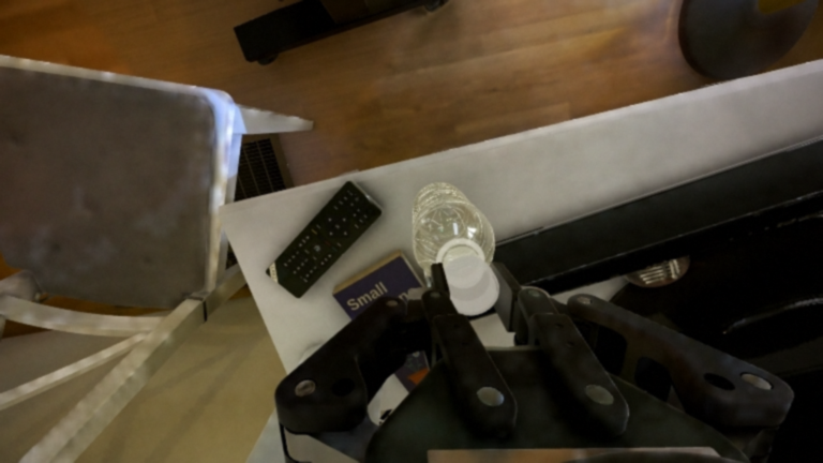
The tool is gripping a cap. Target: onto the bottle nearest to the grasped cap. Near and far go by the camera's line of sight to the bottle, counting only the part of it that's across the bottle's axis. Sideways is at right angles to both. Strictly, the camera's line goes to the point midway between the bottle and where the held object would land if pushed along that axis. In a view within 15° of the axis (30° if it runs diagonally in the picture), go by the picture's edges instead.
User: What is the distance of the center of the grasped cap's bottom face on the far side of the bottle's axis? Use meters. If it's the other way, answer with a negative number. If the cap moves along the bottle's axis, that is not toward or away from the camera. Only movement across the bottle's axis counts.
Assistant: -0.0022
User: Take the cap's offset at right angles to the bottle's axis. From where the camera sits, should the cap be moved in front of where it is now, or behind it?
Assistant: behind
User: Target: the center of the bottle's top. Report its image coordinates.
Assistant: [464, 270]
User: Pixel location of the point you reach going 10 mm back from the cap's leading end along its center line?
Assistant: [470, 288]
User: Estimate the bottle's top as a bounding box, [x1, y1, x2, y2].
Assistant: [444, 252, 483, 288]
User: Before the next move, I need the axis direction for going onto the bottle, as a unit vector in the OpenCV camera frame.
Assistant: [0.00, -0.29, 0.96]
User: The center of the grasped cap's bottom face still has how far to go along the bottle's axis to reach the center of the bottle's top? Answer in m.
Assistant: 0.0167 m
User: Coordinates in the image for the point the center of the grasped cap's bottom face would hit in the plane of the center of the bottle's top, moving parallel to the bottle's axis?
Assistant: [462, 268]
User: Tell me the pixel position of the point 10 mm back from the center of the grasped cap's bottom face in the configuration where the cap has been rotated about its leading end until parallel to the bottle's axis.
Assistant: [470, 288]
